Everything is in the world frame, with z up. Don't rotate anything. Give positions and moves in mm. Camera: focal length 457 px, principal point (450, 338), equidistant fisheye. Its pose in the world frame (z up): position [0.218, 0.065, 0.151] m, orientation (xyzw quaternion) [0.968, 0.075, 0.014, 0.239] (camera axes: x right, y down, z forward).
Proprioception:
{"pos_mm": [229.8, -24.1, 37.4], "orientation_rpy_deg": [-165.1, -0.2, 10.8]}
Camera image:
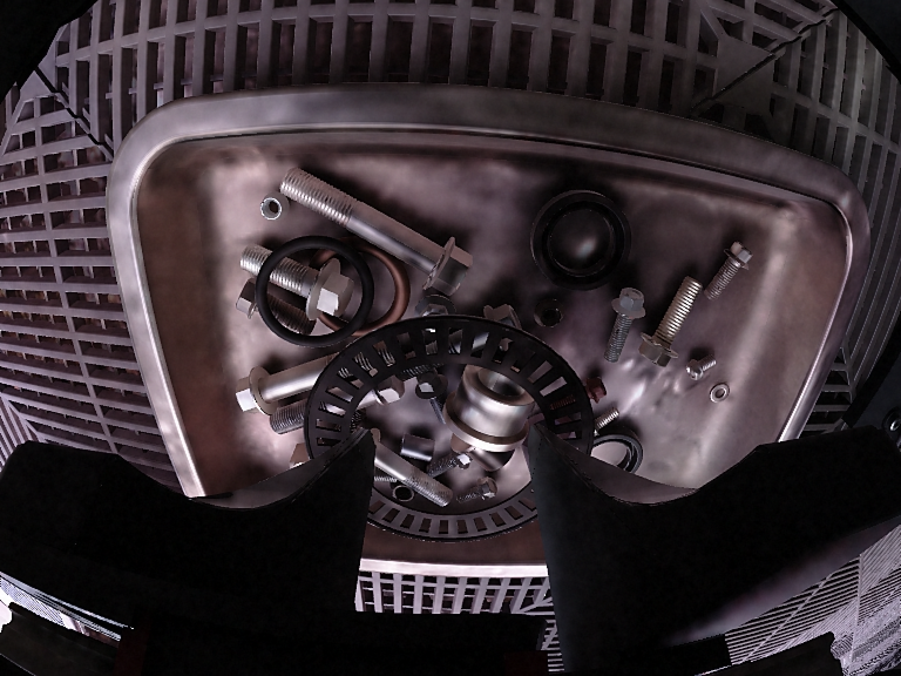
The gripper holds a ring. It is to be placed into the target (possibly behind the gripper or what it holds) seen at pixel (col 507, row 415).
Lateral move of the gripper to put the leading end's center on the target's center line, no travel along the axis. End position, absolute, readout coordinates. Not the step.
[246.8, -11.7, 37.4]
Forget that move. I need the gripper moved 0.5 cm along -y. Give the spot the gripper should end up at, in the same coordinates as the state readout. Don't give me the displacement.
[229.8, -29.1, 37.4]
